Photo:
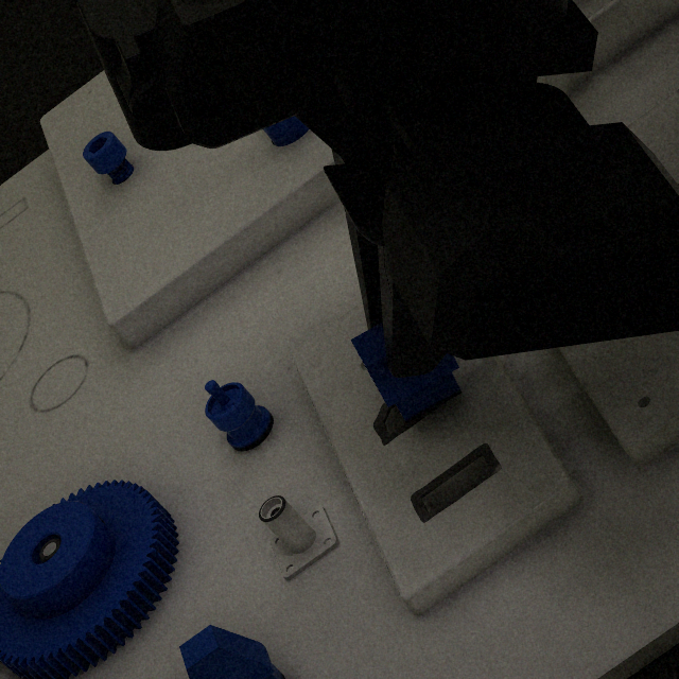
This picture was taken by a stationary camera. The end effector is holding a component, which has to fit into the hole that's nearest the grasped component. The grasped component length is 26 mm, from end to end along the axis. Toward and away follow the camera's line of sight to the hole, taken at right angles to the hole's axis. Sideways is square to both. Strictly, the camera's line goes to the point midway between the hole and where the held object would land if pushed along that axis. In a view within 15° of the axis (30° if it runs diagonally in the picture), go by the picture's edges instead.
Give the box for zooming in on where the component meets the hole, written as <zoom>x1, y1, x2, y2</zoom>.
<zoom>350, 280, 540, 470</zoom>
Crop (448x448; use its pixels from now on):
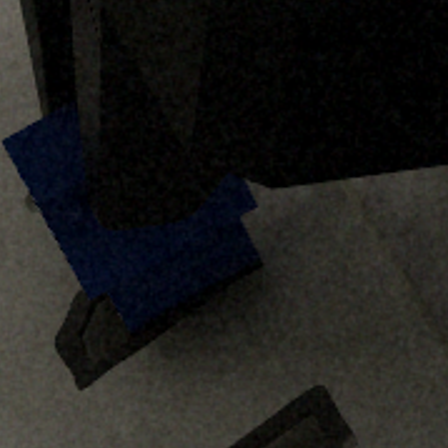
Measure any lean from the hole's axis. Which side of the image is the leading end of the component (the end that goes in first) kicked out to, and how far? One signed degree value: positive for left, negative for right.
9°
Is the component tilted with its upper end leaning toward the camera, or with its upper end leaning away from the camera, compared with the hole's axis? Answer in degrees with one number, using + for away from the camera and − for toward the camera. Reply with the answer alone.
-8
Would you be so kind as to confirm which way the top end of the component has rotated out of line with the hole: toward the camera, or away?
Toward
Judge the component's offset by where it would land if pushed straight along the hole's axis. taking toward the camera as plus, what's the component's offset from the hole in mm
+7.0 mm
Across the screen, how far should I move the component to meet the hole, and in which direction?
4.4 mm to the left
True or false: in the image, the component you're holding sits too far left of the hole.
False
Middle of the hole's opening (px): (146, 294)
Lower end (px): (186, 280)
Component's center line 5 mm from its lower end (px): (171, 252)
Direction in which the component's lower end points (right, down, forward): [0.36, 0.65, 0.66]
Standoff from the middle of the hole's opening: 3.1 mm
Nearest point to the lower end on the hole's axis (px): (131, 277)
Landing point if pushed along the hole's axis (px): (200, 297)
